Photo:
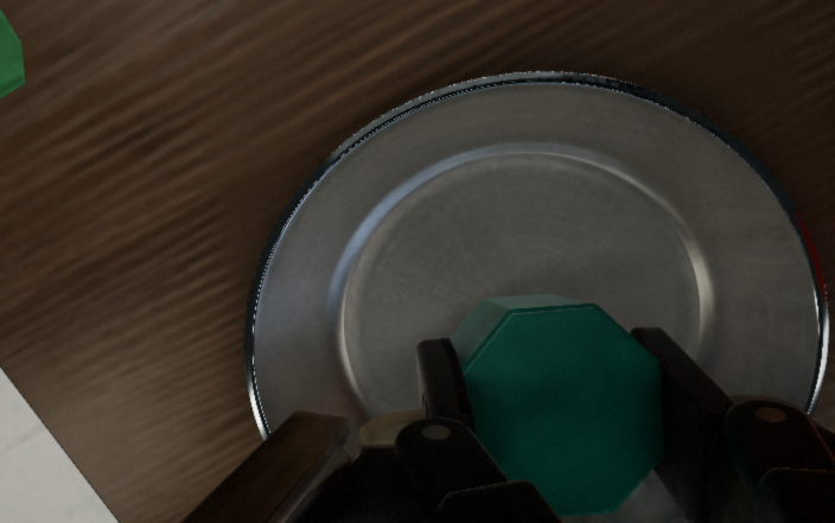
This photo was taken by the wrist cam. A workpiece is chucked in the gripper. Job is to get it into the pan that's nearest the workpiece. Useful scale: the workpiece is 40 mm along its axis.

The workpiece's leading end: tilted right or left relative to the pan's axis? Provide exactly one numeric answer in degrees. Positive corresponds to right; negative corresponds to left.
-8
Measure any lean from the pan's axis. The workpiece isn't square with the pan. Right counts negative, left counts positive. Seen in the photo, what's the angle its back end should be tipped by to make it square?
8°
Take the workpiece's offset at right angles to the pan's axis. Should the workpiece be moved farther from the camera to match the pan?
Yes
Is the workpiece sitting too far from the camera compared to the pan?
No
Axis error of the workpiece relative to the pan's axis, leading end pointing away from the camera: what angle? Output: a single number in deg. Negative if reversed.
17
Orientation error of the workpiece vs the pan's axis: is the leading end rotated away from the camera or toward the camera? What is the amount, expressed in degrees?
Away, 17 degrees
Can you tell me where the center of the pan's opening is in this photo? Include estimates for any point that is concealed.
(529, 362)
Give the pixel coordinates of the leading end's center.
(523, 378)
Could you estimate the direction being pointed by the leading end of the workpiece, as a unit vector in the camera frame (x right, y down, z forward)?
[-0.01, 0.02, 1.00]
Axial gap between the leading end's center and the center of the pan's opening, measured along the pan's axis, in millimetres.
8.9 mm
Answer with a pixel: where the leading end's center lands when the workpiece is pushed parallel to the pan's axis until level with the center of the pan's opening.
(519, 360)
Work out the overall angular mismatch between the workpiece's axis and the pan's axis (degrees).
19 degrees
